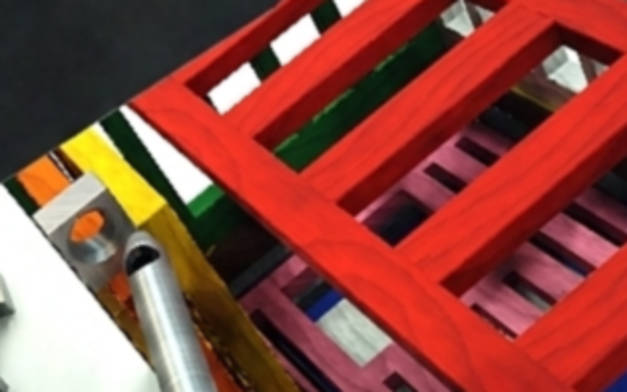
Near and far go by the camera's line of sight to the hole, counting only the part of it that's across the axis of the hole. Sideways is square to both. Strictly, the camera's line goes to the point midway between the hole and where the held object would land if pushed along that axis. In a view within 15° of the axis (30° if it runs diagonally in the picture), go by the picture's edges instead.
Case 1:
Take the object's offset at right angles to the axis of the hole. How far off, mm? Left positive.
-5.1 mm
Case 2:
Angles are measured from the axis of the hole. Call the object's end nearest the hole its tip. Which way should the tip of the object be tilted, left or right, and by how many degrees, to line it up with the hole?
Left, 14 degrees
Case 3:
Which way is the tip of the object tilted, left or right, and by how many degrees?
Right, 14 degrees
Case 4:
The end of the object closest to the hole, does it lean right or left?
It leans right.
